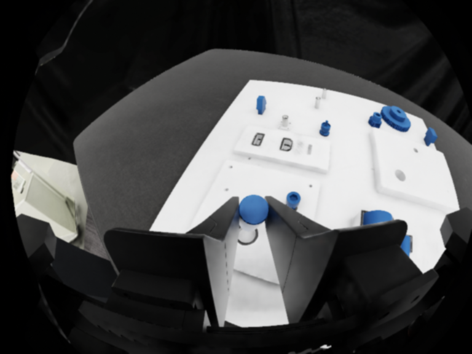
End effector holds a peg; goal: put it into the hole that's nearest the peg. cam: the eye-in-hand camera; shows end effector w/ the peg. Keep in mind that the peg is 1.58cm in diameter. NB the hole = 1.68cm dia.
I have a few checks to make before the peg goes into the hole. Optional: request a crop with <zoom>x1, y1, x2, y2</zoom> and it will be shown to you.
<zoom>200, 170, 320, 290</zoom>
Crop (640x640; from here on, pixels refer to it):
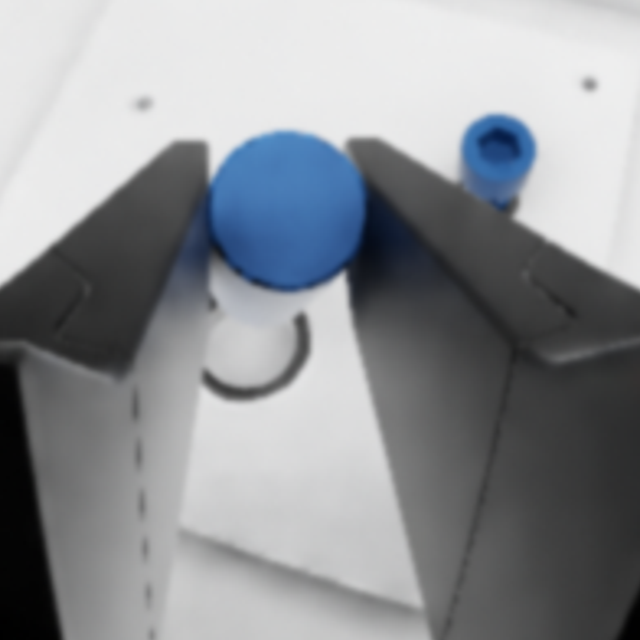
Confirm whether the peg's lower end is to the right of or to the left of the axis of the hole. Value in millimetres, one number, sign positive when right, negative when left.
5
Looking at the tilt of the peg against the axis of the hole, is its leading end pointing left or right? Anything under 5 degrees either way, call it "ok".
ok
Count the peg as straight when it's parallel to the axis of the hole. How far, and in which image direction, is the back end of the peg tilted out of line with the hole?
4° to the right
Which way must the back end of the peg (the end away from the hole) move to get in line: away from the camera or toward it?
Away from the camera
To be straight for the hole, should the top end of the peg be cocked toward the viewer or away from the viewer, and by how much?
Away from the viewer, 16°
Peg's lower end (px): (262, 273)
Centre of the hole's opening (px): (247, 340)
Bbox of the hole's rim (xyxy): [197, 294, 296, 387]
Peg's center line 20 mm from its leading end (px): (270, 253)
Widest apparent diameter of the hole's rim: 99 px
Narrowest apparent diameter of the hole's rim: 93 px
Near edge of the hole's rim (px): (260, 386)
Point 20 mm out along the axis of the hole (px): (233, 300)
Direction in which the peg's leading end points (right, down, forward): [0.02, 0.36, 0.93]
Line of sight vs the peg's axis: 8 degrees
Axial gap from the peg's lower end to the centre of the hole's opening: 27 mm
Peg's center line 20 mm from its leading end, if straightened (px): (248, 215)
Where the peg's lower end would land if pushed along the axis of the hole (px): (276, 331)
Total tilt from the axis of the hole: 16 degrees
